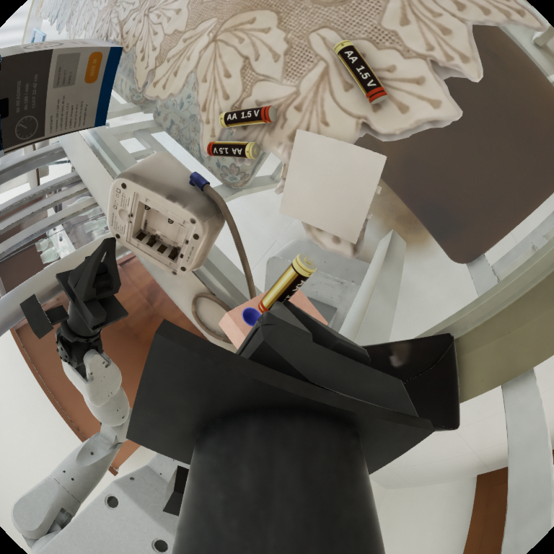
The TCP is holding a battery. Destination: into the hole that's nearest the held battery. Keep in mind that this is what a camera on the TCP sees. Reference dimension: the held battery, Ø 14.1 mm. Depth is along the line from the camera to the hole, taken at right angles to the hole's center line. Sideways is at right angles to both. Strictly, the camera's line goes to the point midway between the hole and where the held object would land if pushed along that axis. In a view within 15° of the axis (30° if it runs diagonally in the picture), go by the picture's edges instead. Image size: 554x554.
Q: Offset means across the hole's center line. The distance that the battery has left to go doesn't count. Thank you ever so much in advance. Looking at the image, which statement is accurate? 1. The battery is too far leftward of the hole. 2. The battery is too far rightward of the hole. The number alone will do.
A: 2
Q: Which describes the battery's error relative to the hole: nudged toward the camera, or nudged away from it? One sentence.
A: It's nudged toward the camera.
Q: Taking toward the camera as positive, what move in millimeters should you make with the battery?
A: -4.1 mm
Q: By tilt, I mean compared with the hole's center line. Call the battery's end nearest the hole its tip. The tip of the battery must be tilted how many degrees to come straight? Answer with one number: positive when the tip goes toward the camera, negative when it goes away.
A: -7°
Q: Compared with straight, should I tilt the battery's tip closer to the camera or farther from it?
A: Farther from the camera.
